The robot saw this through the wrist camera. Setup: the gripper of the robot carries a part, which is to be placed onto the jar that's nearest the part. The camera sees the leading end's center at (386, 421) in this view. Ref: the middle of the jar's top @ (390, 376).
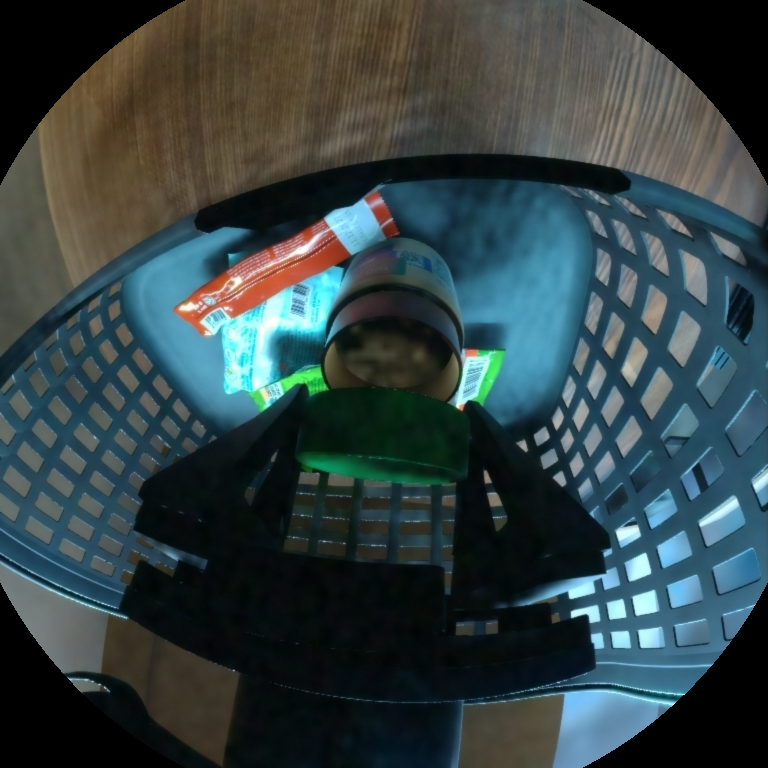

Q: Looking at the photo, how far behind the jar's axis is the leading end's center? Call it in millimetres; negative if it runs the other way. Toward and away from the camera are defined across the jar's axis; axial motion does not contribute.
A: 9.0
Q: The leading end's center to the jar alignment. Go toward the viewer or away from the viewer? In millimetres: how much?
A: 9.0 mm toward
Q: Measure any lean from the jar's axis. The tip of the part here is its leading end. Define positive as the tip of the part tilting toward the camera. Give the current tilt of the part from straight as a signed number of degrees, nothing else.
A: 20
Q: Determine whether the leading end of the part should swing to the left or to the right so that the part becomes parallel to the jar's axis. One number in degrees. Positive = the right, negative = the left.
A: -1
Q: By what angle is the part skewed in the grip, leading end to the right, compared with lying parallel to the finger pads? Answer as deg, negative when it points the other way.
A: 0
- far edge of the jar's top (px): (386, 420)
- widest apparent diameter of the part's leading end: 166 px
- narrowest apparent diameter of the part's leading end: 52 px
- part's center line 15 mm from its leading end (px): (381, 458)
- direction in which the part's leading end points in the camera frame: [0.12, -0.90, 0.41]
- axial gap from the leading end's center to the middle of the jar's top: 16.1 mm
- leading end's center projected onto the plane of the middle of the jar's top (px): (389, 391)
